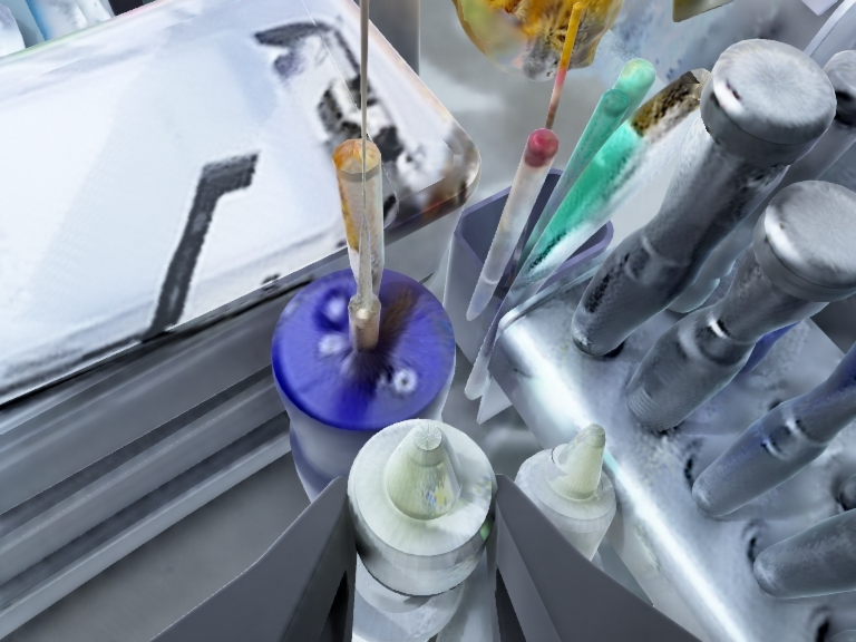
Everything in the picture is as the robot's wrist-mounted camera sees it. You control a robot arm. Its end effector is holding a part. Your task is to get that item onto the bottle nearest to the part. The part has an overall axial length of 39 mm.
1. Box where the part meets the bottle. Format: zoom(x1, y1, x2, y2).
zoom(300, 360, 550, 610)
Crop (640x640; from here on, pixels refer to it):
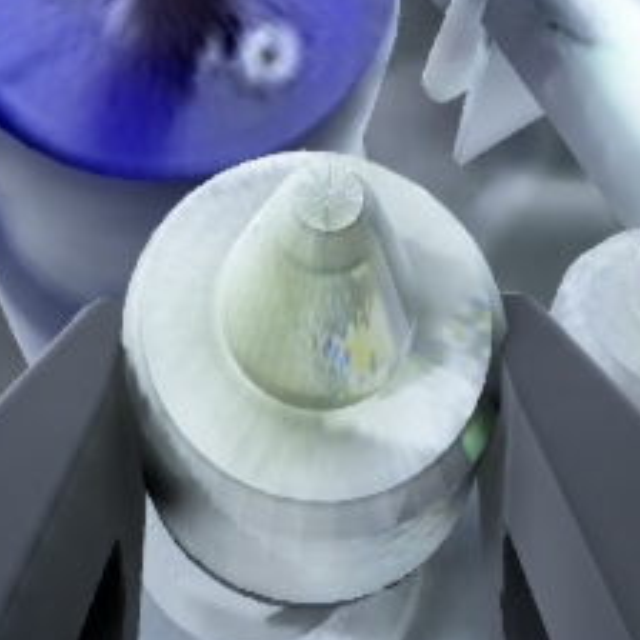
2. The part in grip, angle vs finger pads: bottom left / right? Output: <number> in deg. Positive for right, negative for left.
-1
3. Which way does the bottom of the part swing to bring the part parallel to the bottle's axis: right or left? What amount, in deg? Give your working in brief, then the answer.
Bottom at (304, 433)
30 mm back along its center line: (309, 259)
If it were straight, that would be at (320, 332)
The difference has a component of 10.2 px left
At about 19.23 px/mm, that's 10.2 / 19.23 = 0.5 mm
Its back end leans asin(0.5 / 30) = 1° that way, so its bottom points right
Final answer: left, 1°
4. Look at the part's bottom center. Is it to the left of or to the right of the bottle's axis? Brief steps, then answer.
Bottom at (304, 433), bottle at (250, 485)
Gap along the axis ≈ 30.4 mm
Pushed straight on, it lands at (294, 497)
Its miss has a component of 44.7 px right
Scale that way ≈ 12.21 px/mm
Offset = 44.7 / 12.21 = 3.7 mm
Final answer: right
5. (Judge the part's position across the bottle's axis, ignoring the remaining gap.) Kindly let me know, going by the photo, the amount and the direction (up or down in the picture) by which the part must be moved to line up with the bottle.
Up, 0.9 mm
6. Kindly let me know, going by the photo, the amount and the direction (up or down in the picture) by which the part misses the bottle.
Down, 0.9 mm
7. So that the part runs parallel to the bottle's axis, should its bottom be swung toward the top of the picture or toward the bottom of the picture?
up
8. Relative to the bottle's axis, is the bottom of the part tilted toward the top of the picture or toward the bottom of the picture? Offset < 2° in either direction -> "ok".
down
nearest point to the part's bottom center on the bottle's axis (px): (249, 418)
